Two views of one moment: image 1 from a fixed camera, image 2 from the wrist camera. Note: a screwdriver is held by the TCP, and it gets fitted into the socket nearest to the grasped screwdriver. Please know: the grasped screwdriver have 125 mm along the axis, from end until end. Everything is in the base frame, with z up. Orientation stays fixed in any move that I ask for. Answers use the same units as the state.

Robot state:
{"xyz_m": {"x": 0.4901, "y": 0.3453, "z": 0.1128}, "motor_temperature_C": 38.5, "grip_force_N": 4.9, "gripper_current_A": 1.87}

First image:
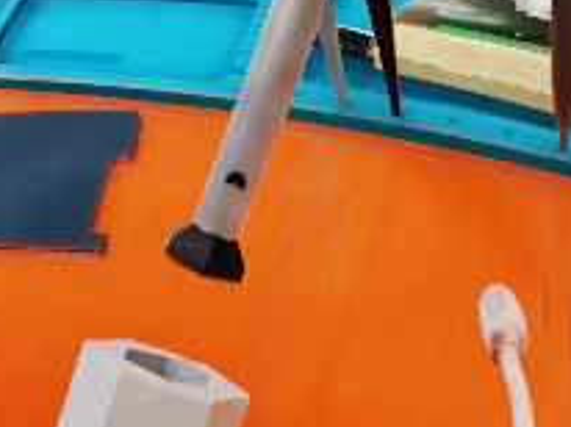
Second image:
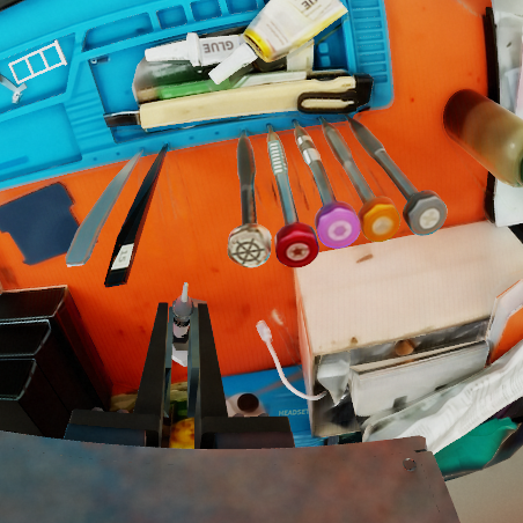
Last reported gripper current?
1.87 A
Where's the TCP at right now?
{"x": 0.4901, "y": 0.3453, "z": 0.1128}
